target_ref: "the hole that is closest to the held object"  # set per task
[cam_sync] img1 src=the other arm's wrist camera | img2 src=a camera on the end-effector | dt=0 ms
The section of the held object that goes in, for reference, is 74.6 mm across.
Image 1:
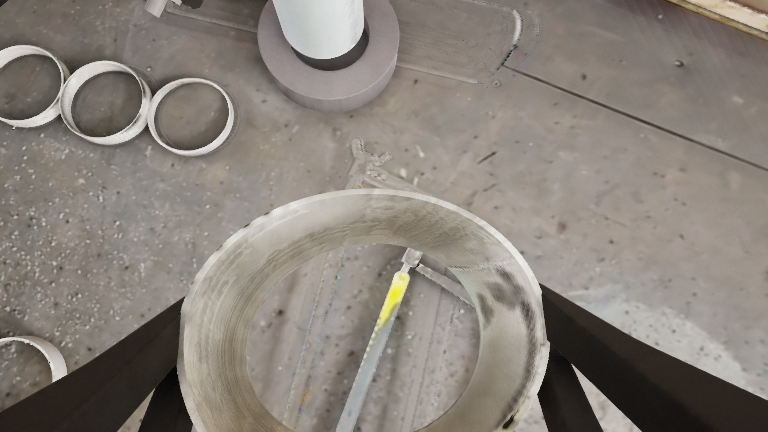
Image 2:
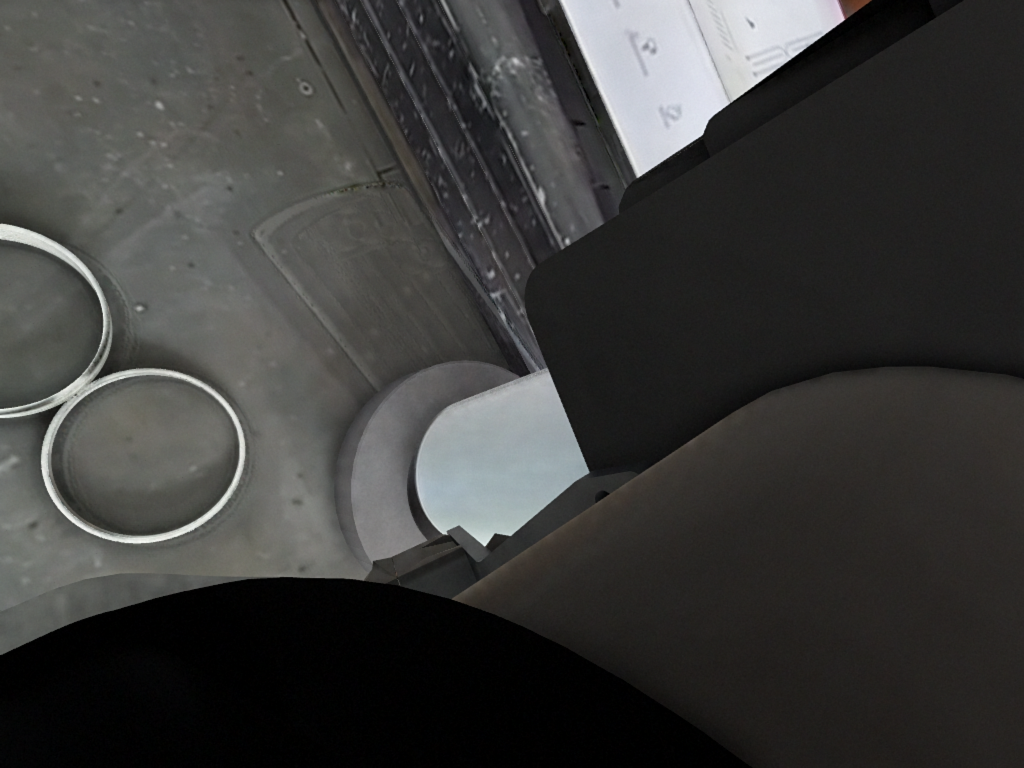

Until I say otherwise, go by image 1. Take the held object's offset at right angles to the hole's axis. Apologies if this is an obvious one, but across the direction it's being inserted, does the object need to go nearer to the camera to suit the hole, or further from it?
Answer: nearer
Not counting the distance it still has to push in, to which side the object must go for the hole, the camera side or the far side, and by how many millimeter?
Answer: To the camera side, 5.2 mm.
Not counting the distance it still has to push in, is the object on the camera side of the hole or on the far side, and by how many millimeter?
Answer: On the far side, 5.2 mm.
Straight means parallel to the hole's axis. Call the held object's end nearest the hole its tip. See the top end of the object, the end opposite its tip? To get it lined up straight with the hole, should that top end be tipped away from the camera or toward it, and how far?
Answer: Toward the camera, 5 degrees.
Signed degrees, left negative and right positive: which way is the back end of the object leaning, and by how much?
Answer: -2°
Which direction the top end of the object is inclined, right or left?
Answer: It is inclined to the left.
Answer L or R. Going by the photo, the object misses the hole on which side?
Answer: L
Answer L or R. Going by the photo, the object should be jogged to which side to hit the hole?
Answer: R
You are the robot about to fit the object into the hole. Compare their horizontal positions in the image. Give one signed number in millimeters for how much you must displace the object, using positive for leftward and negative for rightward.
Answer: -4.0 mm
